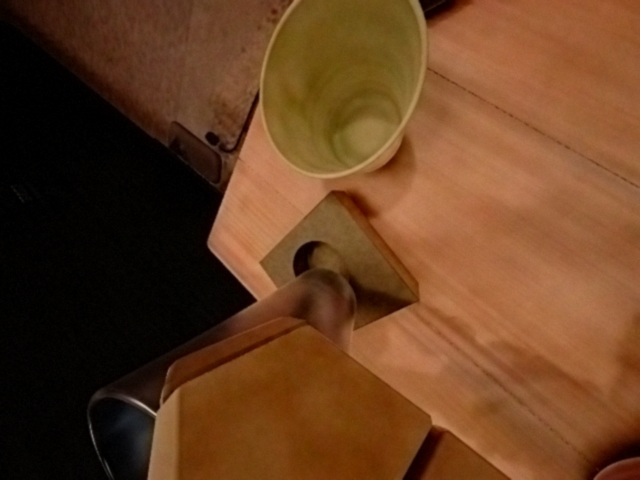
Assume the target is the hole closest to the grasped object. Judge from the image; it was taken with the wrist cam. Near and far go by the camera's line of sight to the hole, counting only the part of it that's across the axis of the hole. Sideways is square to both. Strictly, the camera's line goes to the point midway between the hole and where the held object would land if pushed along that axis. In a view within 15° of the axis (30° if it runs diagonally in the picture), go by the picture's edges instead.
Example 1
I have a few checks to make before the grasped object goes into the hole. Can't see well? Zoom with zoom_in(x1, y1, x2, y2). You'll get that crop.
zoom_in(260, 190, 430, 360)
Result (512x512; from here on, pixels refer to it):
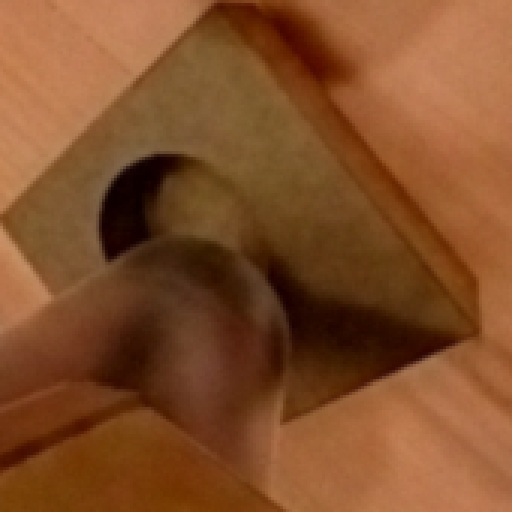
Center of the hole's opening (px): (178, 244)
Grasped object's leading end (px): (195, 322)
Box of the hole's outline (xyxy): [99, 153, 268, 329]
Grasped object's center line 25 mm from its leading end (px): (156, 382)
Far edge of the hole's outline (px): (128, 297)
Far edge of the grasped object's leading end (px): (142, 373)
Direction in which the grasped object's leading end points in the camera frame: [0.35, -0.23, 0.91]
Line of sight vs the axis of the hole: 34°
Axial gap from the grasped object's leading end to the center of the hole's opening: 27 mm
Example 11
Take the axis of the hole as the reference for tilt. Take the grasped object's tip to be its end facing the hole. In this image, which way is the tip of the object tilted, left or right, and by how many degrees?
Left, 4 degrees
